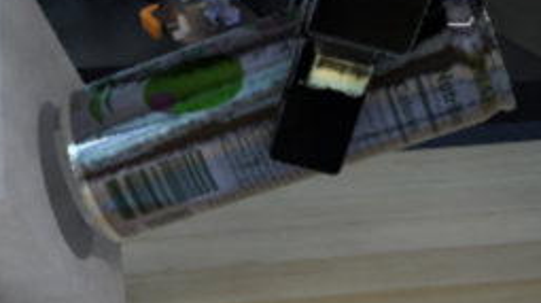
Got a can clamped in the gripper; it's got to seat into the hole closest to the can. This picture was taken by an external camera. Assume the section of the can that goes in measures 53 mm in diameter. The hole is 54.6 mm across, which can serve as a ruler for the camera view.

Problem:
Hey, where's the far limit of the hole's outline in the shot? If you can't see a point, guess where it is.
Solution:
[85, 175]
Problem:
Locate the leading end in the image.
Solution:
[81, 171]
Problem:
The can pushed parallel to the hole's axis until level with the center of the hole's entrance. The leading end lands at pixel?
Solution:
[67, 174]
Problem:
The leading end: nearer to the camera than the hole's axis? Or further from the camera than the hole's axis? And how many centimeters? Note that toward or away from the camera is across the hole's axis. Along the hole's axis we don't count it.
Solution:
Hard to tell from this view: probably between 0.50 cm nearer and 0.70 cm further. A closer look or another angle would help.
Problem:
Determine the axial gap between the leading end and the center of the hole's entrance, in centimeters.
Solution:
0.48 cm
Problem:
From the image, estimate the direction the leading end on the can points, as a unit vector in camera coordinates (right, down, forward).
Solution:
[-0.90, 0.32, 0.30]
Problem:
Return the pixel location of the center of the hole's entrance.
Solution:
[66, 180]
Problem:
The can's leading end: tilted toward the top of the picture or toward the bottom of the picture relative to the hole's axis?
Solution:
Down
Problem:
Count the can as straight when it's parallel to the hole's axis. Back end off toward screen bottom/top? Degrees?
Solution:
Toward screen top, 5°
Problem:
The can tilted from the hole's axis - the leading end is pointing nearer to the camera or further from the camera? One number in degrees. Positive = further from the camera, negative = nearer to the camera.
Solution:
2
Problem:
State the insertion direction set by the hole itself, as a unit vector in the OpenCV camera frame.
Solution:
[-0.94, 0.23, 0.27]
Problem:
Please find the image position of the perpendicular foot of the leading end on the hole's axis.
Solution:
[80, 177]
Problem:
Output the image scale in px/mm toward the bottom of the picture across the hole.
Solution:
3.0
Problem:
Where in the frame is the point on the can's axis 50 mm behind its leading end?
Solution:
[221, 121]
